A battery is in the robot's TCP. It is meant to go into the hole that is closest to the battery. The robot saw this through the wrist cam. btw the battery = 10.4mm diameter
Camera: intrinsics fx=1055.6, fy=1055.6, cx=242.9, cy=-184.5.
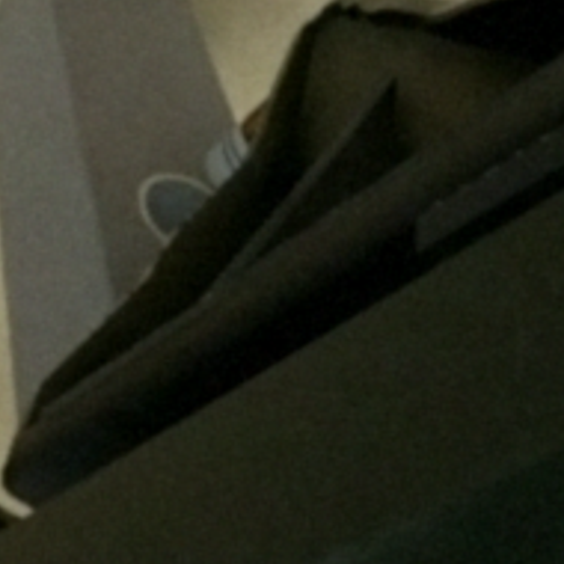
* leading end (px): (229, 180)
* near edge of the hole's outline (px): (172, 241)
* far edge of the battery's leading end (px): (238, 165)
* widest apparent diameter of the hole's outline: 98 px
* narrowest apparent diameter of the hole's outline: 61 px
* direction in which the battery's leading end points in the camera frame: [-0.65, 0.71, 0.27]
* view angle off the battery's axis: 60°
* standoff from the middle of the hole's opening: 4.7 mm
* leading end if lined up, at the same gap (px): (202, 191)
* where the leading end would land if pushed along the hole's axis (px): (216, 203)

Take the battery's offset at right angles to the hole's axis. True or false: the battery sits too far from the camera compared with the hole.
True

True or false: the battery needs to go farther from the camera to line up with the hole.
False

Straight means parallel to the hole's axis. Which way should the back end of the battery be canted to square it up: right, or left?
It should be canted left.
